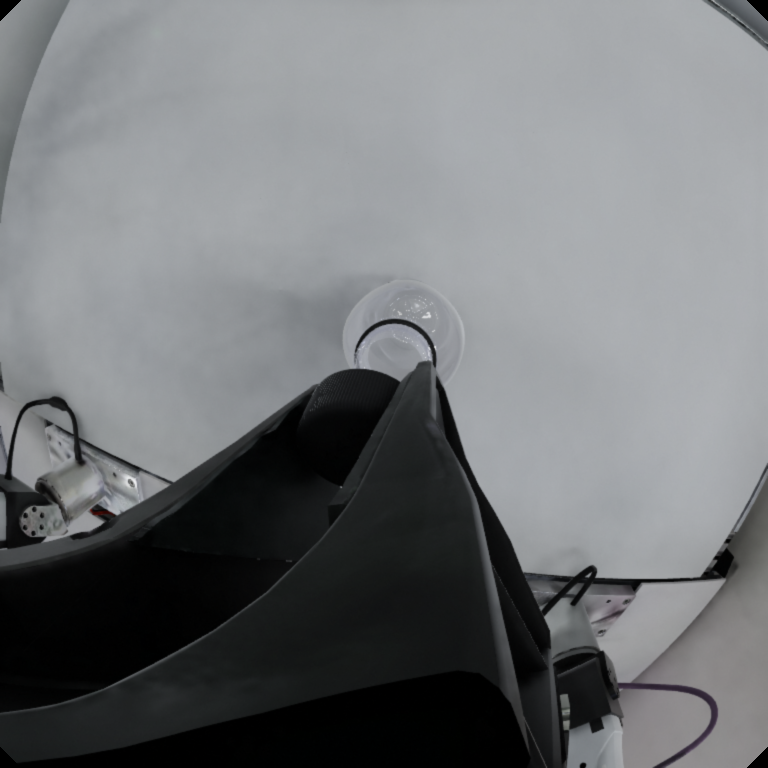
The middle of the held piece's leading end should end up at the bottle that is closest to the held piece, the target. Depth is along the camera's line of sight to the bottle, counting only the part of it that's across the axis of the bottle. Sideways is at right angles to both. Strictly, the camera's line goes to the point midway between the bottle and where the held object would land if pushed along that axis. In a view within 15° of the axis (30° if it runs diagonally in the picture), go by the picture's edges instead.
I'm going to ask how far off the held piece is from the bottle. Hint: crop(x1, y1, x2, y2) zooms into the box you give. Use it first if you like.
crop(250, 250, 500, 500)
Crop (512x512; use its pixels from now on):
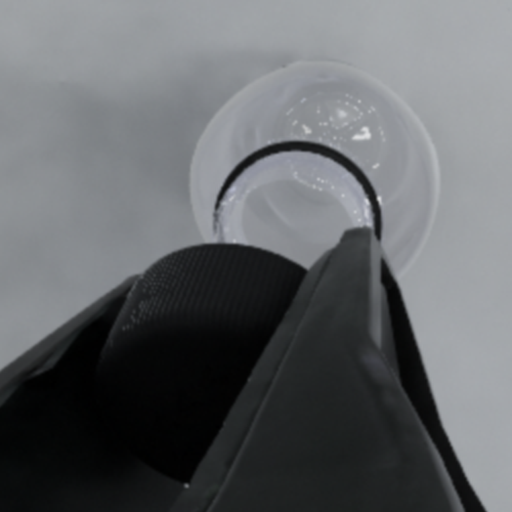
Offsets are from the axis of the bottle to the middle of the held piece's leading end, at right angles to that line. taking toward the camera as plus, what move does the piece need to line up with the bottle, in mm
+6 mm
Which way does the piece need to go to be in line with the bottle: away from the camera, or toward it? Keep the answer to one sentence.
It needs to go toward the camera.
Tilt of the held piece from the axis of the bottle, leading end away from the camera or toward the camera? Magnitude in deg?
19 degrees toward
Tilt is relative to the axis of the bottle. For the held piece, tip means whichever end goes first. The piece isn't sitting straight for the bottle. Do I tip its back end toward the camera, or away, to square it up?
Toward
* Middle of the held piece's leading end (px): (237, 340)
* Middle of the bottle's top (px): (290, 245)
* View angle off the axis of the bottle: 15 degrees
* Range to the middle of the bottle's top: 12.1 cm
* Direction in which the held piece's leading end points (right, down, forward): [0.15, -0.58, 0.80]
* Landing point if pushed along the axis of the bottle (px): (266, 274)
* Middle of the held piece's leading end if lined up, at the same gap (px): (267, 304)
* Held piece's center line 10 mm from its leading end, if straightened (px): (223, 372)
